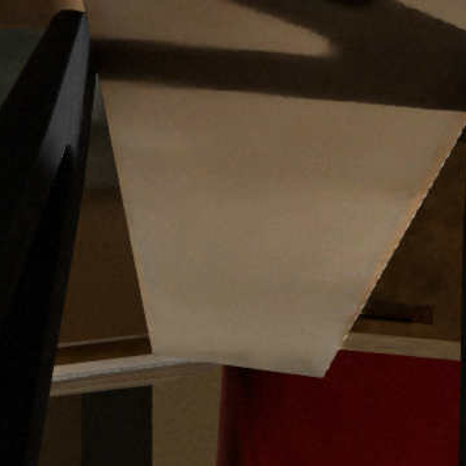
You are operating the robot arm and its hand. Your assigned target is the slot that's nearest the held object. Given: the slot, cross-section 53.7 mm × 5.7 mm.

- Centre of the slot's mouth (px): (347,307)
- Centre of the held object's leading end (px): (237,358)
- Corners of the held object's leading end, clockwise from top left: (154,338), (323,361), (322,378), (152,355)
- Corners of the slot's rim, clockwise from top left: (264,290), (432,305), (433,324), (263,309)
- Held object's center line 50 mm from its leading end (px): (242,321)
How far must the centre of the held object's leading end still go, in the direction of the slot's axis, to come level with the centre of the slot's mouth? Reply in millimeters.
Can't tell exactly from nearly end-on: roughly 0 to 13 mm. A side view would settle it.
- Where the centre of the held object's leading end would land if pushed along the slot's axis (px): (237,358)
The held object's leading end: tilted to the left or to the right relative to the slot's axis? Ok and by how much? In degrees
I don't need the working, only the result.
Left, 1°
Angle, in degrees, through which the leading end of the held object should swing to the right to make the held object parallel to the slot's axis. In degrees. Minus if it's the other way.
1
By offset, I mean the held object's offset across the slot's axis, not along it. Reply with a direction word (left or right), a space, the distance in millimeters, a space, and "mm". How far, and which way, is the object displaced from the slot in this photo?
left 35.3 mm
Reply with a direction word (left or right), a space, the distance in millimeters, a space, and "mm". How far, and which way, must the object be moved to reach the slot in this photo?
right 35.3 mm
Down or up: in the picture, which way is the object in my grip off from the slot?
down
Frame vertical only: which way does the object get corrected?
Toward the top
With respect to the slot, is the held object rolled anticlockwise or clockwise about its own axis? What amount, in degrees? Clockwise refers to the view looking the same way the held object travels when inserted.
Clockwise, 2°
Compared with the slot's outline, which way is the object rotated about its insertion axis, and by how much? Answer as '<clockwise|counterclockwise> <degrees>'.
clockwise 2
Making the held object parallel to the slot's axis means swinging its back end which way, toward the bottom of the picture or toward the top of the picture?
Down
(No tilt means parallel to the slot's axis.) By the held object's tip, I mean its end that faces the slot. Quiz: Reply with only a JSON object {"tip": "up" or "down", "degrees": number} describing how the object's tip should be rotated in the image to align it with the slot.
{"tip": "up", "degrees": 6}
